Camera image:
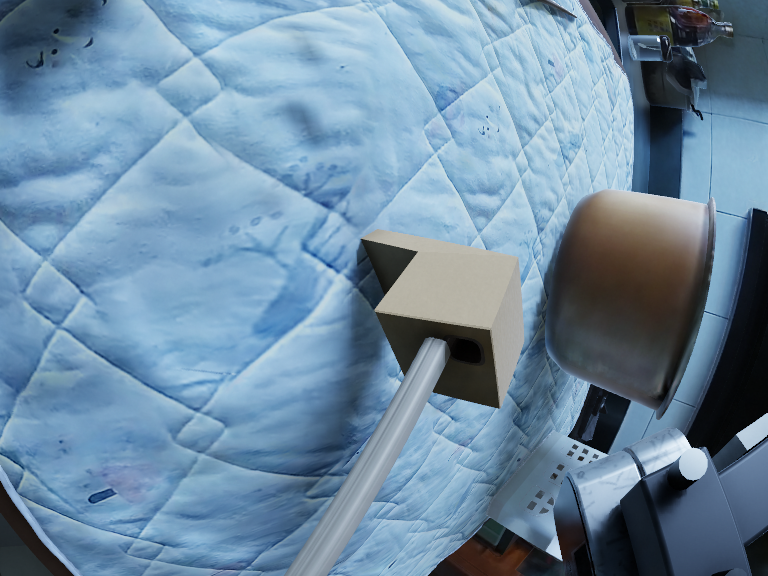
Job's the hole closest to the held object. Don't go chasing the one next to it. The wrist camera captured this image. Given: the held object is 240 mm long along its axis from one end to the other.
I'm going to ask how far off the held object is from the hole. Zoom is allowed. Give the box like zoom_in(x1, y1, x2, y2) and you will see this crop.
zoom_in(380, 290, 510, 420)
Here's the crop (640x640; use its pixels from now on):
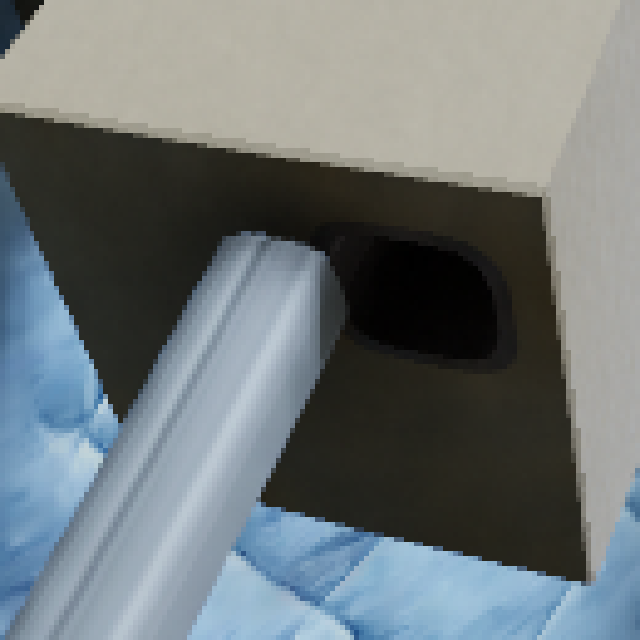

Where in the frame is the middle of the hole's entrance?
(414, 299)

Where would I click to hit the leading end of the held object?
(288, 270)

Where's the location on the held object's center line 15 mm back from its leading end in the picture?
(176, 489)

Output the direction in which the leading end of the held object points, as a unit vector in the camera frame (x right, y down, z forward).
[0.47, -0.67, 0.57]

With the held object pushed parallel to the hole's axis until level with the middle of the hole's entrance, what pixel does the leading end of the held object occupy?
(299, 251)

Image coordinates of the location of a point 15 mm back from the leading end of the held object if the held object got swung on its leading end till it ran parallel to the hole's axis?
(170, 480)

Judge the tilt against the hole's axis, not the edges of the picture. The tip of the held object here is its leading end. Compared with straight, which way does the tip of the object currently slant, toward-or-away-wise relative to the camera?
Toward the camera

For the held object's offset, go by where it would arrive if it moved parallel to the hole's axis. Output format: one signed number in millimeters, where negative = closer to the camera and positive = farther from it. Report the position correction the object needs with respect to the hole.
-1

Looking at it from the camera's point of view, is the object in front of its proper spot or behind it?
behind

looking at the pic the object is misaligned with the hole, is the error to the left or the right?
to the left

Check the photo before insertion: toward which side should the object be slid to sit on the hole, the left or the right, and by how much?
The right, 7 mm
